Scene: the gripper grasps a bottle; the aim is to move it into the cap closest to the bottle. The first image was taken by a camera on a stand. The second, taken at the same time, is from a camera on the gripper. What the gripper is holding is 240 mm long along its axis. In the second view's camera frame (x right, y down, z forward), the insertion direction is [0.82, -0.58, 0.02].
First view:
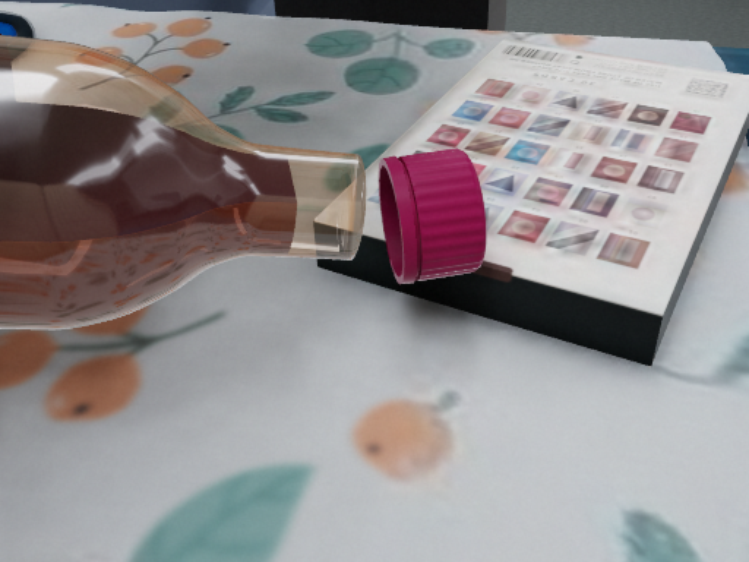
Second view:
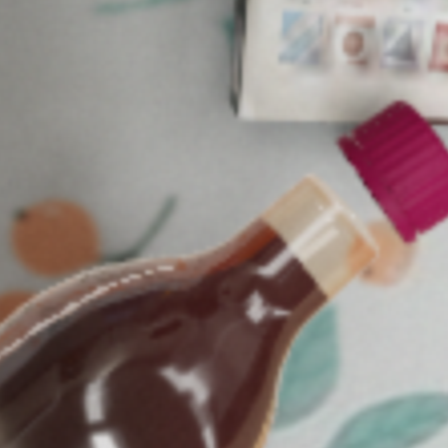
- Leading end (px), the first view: [353, 207]
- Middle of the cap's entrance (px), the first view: [391, 221]
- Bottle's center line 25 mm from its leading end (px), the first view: [248, 199]
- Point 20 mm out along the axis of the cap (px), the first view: [309, 234]
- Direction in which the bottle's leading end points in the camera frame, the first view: [0.96, 0.04, 0.27]
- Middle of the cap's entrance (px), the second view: [371, 192]
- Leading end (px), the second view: [342, 214]
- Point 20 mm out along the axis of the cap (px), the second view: [304, 240]
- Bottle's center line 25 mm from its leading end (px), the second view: [263, 287]
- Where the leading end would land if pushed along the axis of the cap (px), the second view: [372, 193]
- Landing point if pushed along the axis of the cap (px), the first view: [388, 201]

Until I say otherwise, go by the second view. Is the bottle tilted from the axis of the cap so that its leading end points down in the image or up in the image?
Up

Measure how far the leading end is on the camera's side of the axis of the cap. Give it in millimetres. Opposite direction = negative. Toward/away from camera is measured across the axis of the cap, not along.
5

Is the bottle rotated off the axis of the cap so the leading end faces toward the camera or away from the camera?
Away

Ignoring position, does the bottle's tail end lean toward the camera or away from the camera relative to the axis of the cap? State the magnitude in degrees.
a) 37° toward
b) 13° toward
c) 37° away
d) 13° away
b
